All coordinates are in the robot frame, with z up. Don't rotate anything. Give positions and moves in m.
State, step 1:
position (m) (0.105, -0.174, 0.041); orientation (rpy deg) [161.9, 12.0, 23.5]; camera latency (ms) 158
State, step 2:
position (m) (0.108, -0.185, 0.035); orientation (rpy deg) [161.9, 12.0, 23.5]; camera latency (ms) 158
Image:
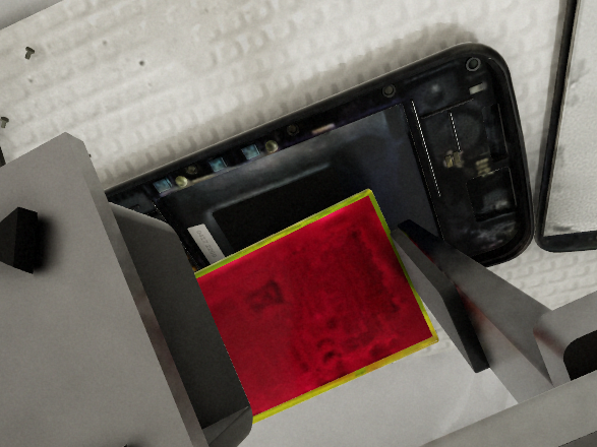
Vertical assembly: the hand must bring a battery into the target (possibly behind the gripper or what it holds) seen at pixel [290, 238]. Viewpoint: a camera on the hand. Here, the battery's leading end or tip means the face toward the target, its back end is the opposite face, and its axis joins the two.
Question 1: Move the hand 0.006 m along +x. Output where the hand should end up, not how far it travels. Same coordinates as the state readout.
(0.114, -0.185, 0.035)
